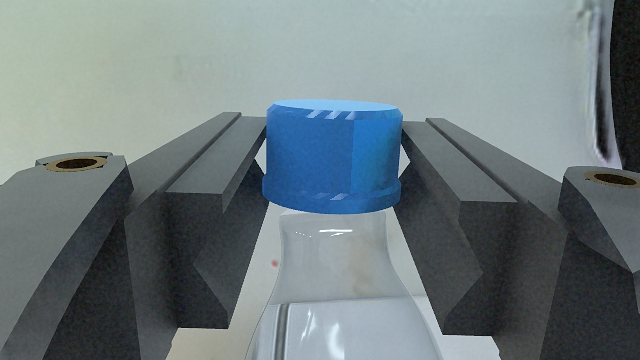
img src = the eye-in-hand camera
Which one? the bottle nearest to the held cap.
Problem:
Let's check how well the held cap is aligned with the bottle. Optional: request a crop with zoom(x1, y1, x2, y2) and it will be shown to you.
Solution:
zoom(240, 50, 450, 260)
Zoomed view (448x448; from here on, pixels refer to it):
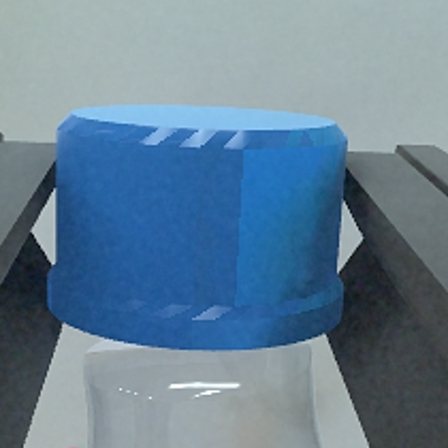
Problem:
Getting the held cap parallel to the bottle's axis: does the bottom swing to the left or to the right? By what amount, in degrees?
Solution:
Right, 6.4°
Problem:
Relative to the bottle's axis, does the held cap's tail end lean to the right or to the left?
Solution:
Right
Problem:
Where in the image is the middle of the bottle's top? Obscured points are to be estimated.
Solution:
(196, 351)
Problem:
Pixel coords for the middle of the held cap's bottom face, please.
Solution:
(194, 303)
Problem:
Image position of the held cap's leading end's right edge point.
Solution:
(339, 308)
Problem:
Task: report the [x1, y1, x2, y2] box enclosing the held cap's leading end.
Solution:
[47, 267, 341, 352]
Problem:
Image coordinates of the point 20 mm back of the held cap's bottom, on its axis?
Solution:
(201, 124)
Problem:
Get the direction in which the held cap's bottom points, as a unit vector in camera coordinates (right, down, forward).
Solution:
[-0.03, 0.97, 0.26]
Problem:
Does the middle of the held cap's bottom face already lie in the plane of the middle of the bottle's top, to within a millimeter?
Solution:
No
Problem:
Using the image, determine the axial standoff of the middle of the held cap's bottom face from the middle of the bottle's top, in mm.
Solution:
5.5 mm
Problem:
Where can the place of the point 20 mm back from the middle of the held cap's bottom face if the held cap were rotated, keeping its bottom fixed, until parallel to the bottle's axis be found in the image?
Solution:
(181, 124)
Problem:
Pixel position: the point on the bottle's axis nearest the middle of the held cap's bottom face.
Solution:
(192, 304)
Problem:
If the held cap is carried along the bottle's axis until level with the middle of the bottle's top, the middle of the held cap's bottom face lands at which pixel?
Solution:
(197, 349)
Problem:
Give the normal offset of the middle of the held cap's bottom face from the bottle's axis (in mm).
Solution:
0.5 mm
